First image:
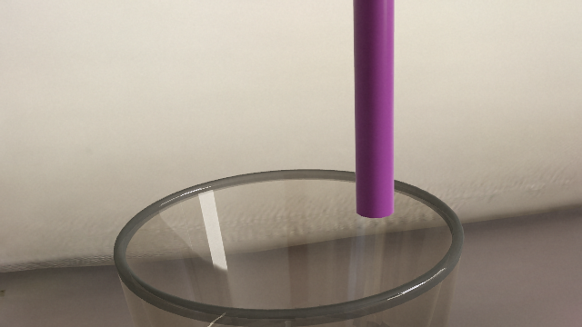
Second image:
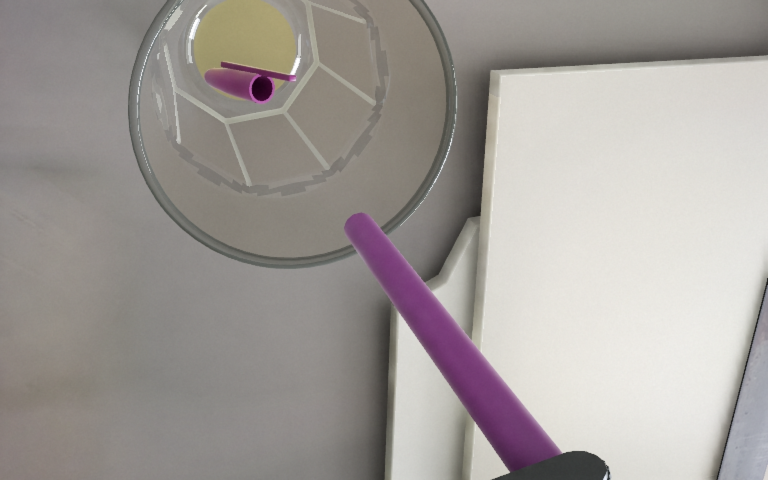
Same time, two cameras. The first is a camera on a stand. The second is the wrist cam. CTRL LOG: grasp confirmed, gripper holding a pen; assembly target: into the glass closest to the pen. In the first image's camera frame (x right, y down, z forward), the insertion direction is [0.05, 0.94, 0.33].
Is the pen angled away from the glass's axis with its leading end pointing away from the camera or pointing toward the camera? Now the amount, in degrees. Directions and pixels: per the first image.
0 degrees
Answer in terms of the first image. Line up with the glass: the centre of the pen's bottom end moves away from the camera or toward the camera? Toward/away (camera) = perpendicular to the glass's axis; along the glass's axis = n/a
Away
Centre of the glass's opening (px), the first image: [287, 226]
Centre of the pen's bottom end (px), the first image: [374, 210]
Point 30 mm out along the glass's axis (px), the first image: [281, 112]
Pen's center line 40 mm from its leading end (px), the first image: [373, 31]
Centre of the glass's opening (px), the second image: [303, 118]
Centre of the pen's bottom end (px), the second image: [359, 227]
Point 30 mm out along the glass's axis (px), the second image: [330, 149]
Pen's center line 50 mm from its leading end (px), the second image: [425, 314]
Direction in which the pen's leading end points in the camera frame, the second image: [-0.31, -0.38, 0.87]
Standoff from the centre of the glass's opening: 12 mm
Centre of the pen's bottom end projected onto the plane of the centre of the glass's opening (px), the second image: [347, 211]
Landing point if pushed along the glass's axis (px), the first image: [375, 260]
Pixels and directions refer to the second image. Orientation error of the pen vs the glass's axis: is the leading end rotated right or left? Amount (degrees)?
0 degrees
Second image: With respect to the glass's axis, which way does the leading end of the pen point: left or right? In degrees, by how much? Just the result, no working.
0 degrees
